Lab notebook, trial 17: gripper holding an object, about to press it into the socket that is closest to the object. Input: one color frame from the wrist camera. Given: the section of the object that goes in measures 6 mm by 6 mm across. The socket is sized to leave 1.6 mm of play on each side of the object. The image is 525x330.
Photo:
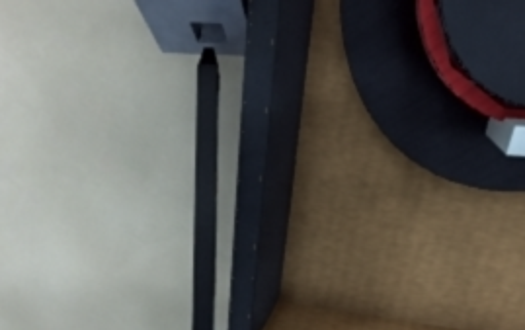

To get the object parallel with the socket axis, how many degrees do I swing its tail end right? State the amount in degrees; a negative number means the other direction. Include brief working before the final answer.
Leading end at (208, 49)
50 mm back along its center line: (205, 225)
If it were straight, that would be at (178, 227)
The difference has a component of 25.5 px right
At about 3.51 px/mm, that's 25.5 / 3.51 = 7.3 mm
Its tail end leans asin(7.3 / 50) = 8° that way, so its leading end points left
Final answer: -8

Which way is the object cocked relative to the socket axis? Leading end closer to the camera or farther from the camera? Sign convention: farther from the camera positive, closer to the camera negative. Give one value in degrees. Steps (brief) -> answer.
If it were straight, the object would be seen about 62° from end-on
It's seen about 56° from end-on
Its tail end leans 62 - 56 = 6° closer to the camera, so its leading end points farther from the camera
Final answer: 6

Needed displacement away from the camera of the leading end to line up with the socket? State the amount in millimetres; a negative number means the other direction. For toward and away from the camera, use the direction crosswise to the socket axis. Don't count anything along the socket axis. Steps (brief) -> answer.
Leading end at (208, 49), socket at (209, 33)
Gap along the axis ≈ 3.0 mm
Pushed straight in, it lands at (210, 39)
Its miss has a component of 5.3 px farther from the camera
Scale that way ≈ 2.09 px/mm
Offset = 5.3 / 2.09 = 2.5 mm
Final answer: -2.5
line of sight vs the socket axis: 61 degrees
